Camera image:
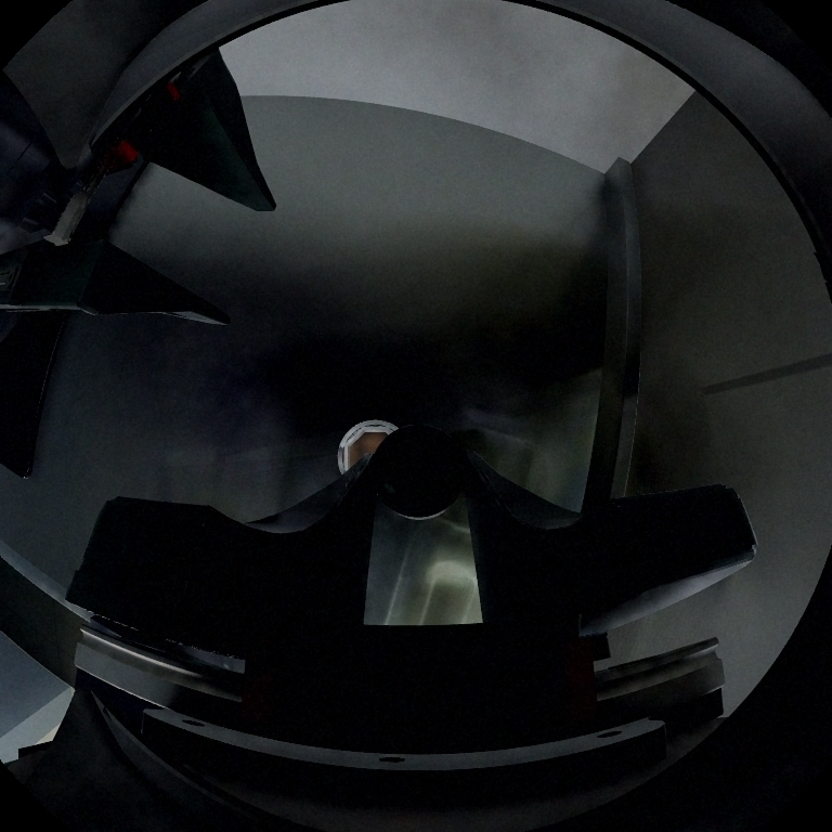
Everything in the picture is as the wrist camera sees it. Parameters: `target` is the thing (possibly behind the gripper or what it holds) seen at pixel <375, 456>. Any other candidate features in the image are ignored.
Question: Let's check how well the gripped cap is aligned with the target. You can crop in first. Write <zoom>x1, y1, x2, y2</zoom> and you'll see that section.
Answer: <zoom>330, 390, 530, 590</zoom>
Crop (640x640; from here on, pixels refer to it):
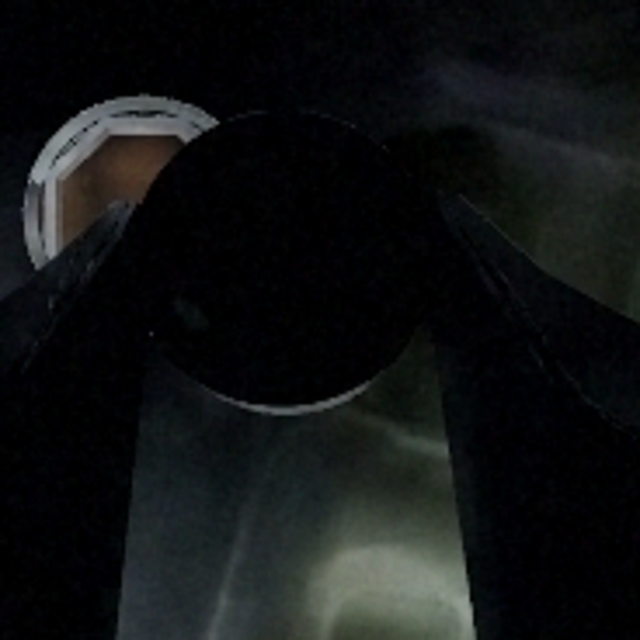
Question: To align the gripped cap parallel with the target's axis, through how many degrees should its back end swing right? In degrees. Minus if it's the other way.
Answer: 9
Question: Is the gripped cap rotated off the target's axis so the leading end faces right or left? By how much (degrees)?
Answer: Right, 9°
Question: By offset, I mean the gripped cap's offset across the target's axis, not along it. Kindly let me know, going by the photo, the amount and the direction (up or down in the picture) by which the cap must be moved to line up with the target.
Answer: Up, 8.4 mm
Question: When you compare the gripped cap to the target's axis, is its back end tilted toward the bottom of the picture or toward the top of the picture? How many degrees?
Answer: Up, 11°
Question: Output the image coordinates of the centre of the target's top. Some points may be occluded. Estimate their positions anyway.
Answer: [144, 213]
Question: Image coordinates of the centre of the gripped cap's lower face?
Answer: [286, 276]
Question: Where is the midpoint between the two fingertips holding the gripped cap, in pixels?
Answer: [281, 185]
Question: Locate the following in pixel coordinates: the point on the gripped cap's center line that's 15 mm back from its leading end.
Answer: [282, 258]
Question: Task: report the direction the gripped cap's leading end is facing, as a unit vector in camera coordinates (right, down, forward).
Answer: [0.04, 0.31, 0.95]
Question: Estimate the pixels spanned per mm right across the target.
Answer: 6.8
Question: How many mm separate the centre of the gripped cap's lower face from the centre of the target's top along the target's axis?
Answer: Can't tell exactly when looking along the axis: about 6 to 24 mm. A side view would settle it.
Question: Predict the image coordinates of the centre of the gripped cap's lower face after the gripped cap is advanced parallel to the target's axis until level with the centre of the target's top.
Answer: [270, 270]
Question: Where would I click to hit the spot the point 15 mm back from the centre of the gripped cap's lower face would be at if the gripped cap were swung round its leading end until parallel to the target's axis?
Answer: [301, 282]
